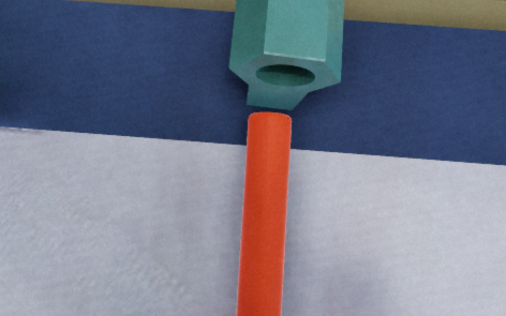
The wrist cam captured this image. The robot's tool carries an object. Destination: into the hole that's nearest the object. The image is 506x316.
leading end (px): (270, 115)
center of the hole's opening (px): (285, 76)
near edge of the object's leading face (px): (270, 111)
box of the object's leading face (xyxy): [248, 111, 291, 119]
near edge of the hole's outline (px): (286, 64)
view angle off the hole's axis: 69.3 degrees
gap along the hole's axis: 10.6 mm
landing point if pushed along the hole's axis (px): (273, 81)
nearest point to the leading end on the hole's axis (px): (282, 111)
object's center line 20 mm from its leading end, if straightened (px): (264, 184)
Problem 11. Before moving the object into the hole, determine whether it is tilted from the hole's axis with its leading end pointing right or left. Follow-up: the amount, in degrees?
1.4 degrees left
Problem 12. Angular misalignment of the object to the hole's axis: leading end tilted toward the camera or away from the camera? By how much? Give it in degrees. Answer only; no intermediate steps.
5.2 degrees toward
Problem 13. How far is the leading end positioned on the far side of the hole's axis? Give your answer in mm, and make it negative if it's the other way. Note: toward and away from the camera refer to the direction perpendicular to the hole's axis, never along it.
5.3
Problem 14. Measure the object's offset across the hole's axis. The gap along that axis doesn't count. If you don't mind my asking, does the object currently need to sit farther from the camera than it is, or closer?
closer
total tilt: 5.4 degrees
